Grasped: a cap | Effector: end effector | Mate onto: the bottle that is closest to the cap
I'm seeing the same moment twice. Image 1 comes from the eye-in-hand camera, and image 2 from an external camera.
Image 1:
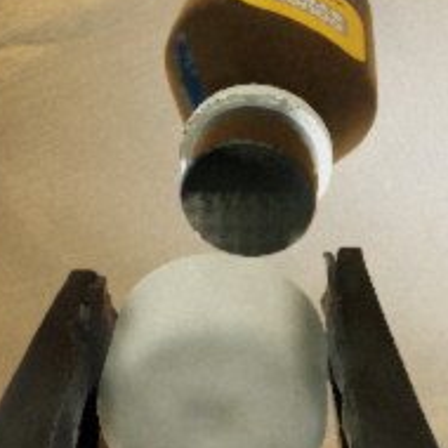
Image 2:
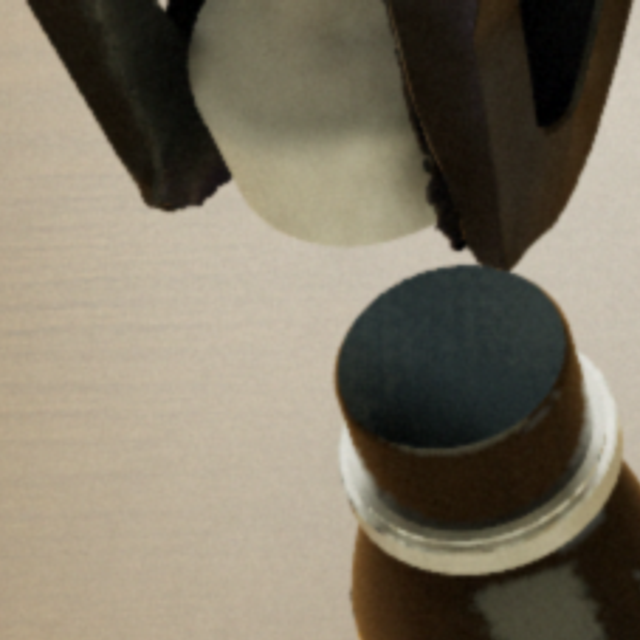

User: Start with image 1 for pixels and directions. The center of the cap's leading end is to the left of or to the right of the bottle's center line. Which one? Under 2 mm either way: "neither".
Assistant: neither
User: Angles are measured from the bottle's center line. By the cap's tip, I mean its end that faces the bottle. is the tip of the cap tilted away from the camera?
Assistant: yes
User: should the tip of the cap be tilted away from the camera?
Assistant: no
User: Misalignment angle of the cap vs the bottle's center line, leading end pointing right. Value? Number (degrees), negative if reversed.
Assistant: -2
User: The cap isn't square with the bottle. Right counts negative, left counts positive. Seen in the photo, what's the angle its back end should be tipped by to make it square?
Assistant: 2°
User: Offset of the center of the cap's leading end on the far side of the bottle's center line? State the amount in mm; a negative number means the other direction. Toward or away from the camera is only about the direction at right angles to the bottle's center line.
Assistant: +0.2
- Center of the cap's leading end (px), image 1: (220, 345)
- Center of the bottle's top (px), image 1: (247, 201)
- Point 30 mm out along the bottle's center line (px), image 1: (225, 309)
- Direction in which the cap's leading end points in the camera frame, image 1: [0.07, -0.31, 0.95]
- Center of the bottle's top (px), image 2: (451, 356)
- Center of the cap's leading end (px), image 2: (378, 120)
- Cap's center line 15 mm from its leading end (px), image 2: (332, 28)
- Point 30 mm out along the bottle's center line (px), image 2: (393, 172)
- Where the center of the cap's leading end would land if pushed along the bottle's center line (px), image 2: (451, 353)
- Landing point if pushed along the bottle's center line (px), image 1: (247, 203)
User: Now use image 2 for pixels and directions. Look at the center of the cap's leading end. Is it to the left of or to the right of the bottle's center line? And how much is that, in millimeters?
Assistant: Right, 0.1 mm
